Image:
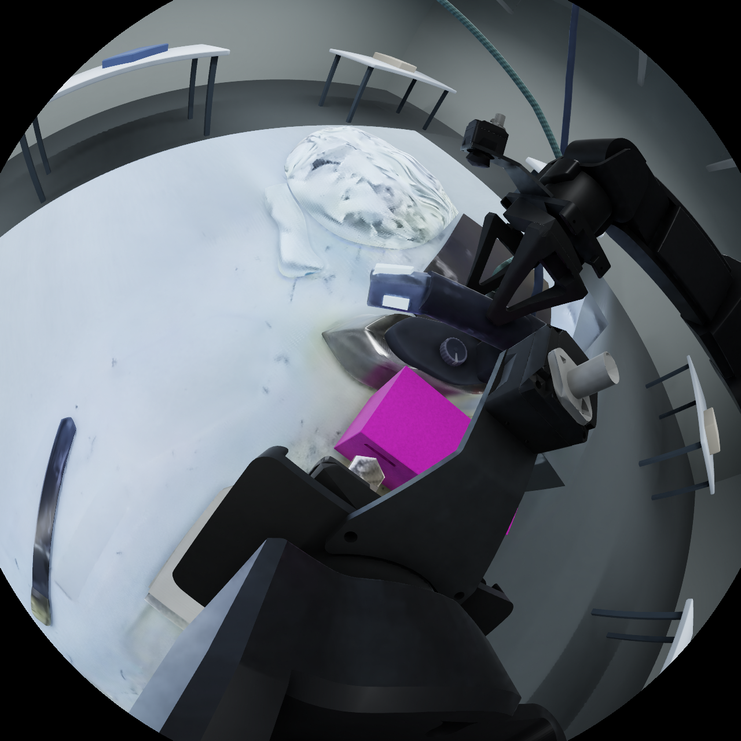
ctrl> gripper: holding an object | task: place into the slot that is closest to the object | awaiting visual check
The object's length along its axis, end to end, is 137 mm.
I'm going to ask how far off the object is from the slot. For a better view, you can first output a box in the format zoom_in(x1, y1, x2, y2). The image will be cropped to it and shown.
zoom_in(320, 410, 420, 510)
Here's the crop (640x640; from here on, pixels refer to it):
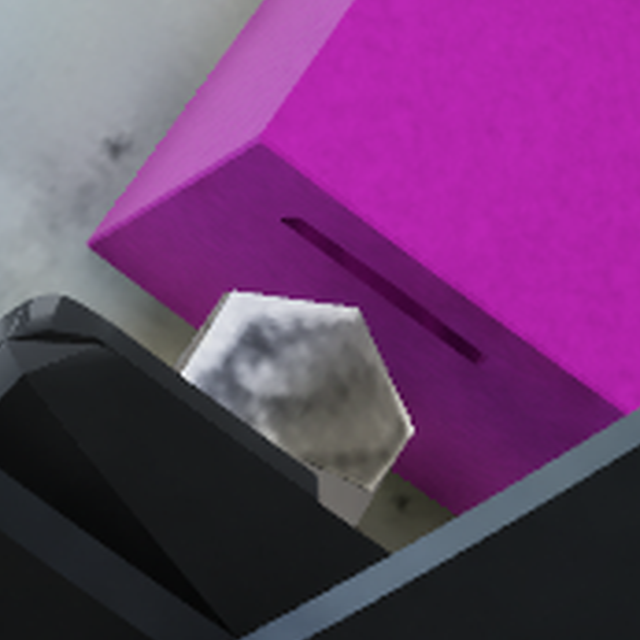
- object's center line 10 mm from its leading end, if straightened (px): (303, 387)
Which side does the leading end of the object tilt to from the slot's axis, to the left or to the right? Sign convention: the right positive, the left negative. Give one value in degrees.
-1
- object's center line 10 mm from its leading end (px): (305, 386)
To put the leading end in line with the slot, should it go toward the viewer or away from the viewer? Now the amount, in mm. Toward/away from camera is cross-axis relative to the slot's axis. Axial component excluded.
away, 6 mm
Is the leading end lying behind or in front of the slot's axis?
in front
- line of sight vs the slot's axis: 72°
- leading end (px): (354, 309)
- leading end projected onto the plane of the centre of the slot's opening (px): (381, 267)
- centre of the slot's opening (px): (388, 291)
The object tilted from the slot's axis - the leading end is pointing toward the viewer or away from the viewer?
away
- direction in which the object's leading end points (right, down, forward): [0.50, -0.65, 0.57]
